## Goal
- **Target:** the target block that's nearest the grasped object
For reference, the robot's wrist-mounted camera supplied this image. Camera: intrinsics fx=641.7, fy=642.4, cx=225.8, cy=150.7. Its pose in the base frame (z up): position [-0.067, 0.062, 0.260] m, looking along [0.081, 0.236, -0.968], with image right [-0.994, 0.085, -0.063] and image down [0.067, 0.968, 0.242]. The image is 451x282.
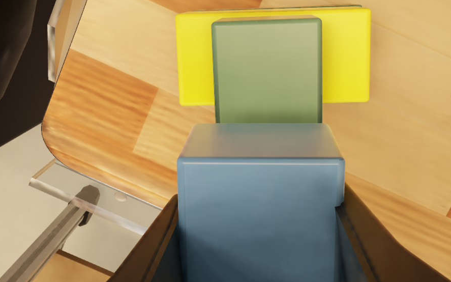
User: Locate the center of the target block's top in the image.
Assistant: [267, 75]
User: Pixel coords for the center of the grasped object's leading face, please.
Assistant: [260, 187]
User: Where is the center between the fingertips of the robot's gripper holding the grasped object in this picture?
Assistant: [254, 196]
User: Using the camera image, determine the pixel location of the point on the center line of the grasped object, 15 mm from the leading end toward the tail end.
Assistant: [260, 210]
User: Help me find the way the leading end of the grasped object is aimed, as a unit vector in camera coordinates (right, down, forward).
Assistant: [0.05, -0.26, 0.96]
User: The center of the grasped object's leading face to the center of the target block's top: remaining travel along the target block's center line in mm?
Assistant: Hard to tell when looking along the axis: roughly 33 to 51 mm. A side view would help.
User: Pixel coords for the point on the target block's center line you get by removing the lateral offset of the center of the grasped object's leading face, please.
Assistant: [267, 96]
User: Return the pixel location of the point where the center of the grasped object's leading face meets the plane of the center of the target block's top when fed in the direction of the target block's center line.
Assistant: [262, 148]
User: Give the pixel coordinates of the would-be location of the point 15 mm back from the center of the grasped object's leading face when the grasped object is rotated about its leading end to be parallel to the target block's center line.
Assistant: [259, 209]
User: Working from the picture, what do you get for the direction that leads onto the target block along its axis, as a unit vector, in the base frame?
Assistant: [0.00, 0.00, -1.00]
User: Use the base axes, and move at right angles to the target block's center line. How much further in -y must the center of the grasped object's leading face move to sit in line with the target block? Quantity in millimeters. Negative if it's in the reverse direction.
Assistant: +19.9
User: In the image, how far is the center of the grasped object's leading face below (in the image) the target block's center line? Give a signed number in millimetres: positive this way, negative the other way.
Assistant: +20.1
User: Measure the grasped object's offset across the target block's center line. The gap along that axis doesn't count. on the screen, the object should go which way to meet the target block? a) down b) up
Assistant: b
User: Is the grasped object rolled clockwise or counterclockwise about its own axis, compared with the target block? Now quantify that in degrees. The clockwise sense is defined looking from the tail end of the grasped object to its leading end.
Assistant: 1.6° clockwise
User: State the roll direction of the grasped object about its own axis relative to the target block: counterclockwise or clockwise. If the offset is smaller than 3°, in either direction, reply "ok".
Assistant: ok
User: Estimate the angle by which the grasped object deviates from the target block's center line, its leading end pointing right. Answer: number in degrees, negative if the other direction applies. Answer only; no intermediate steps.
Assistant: -0.6
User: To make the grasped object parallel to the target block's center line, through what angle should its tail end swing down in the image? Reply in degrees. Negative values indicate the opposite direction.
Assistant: -0.9
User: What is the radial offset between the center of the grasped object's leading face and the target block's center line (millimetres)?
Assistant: 20.1
